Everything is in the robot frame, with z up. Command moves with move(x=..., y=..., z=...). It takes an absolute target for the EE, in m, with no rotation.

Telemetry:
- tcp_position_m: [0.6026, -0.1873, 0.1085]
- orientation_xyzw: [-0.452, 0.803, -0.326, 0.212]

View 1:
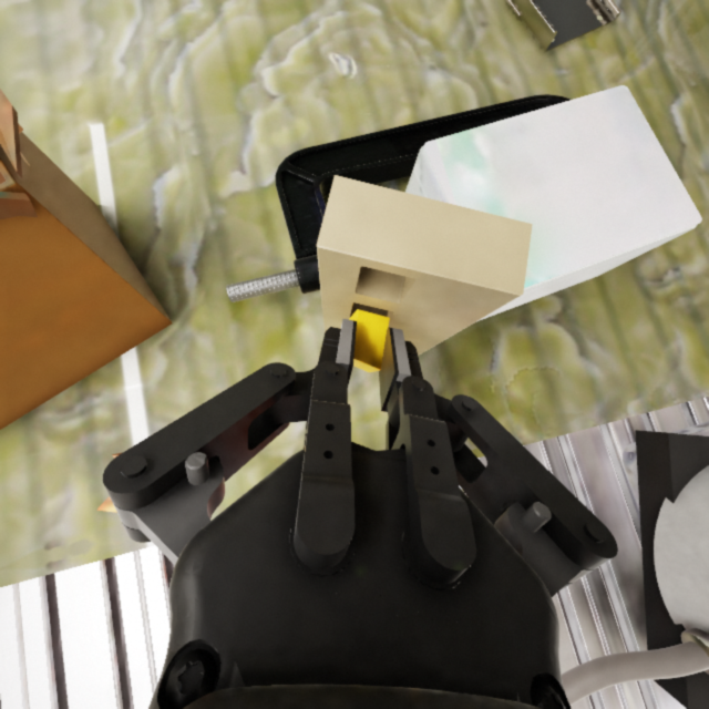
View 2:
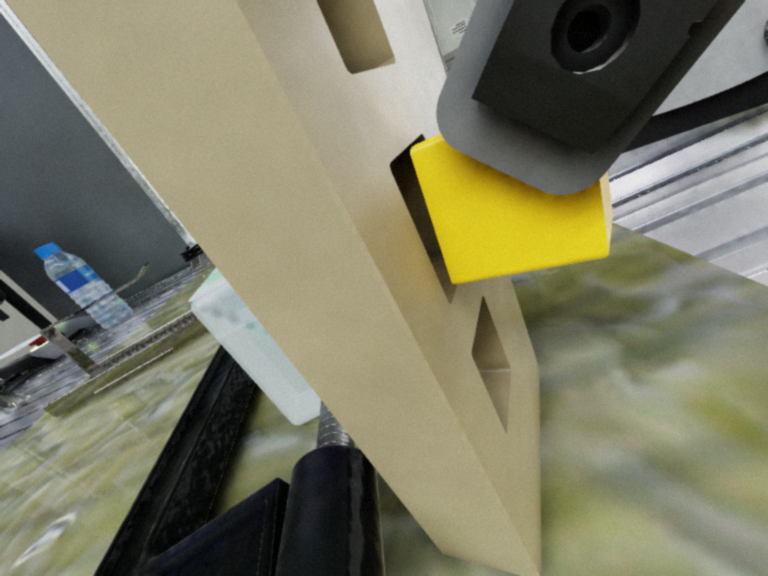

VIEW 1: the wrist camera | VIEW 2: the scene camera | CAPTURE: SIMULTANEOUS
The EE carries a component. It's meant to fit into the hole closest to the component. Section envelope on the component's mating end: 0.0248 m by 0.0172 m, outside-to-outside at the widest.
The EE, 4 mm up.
move(x=0.6026, y=-0.1873, z=0.1125)
